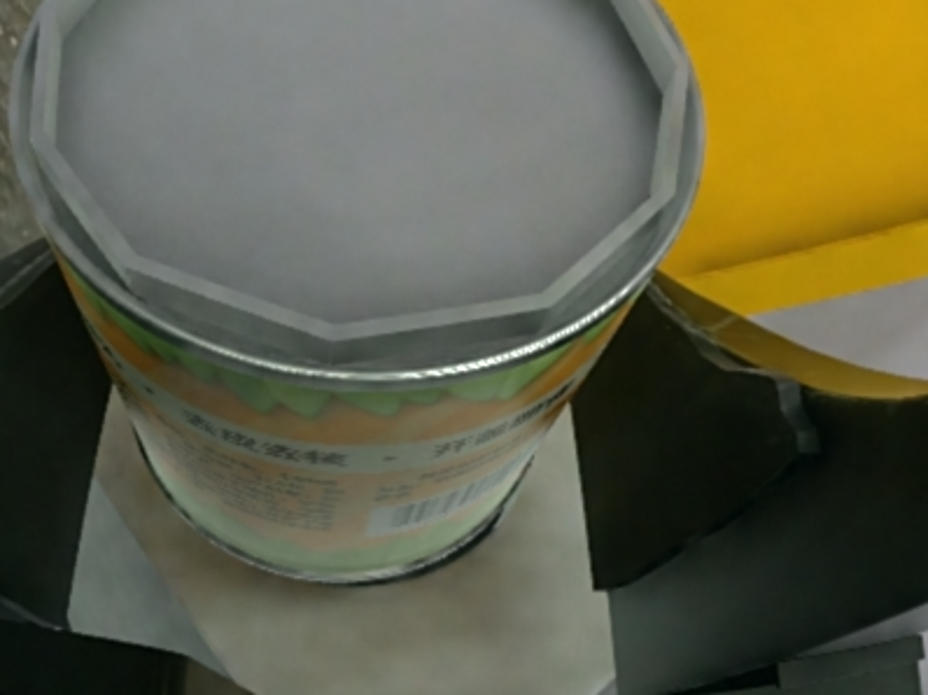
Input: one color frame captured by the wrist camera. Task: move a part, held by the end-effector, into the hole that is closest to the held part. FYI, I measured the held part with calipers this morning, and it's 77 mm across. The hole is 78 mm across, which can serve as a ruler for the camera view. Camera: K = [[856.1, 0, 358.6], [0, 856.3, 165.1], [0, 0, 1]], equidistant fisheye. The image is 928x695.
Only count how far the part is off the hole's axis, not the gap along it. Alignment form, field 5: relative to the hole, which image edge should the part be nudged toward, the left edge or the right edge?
Right edge
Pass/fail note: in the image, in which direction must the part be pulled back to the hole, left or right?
Right
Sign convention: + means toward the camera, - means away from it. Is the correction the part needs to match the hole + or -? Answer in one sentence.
The correction is -.
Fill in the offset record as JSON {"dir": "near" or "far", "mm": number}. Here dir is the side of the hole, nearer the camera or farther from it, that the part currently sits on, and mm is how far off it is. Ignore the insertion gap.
{"dir": "near", "mm": 5.0}
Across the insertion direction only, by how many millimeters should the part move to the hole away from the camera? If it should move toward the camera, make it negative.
+5.0 mm
